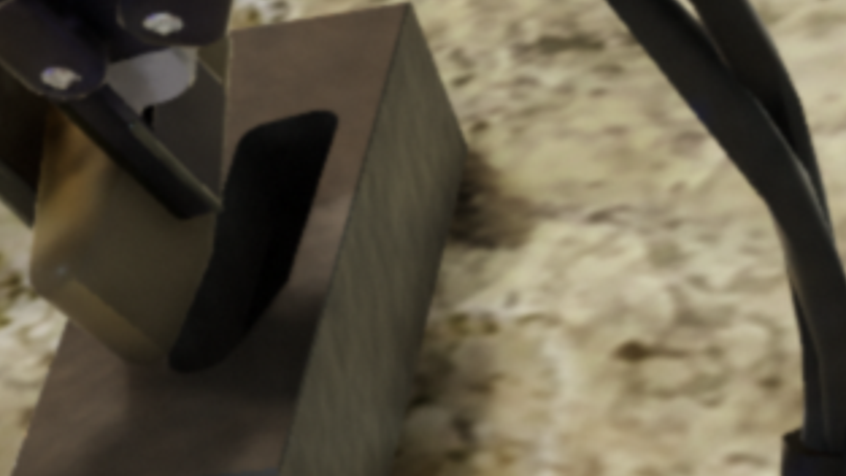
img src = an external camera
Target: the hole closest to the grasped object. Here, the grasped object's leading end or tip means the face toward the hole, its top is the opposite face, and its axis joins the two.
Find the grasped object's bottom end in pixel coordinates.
[184, 199]
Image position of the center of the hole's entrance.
[256, 235]
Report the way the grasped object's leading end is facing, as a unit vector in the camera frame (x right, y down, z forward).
[0.41, 0.44, 0.80]
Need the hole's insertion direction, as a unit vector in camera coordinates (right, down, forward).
[0.29, 0.72, 0.62]
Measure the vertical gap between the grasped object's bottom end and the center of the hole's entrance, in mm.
11.1 mm
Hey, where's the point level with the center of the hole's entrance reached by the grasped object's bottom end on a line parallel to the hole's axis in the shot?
[211, 255]
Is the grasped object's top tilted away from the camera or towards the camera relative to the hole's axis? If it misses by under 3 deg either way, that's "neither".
towards
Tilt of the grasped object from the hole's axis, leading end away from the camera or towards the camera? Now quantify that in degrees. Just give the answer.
away, 15 deg
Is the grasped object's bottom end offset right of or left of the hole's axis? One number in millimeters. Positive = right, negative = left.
-7.1
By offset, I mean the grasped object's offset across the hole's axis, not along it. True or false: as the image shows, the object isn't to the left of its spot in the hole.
False
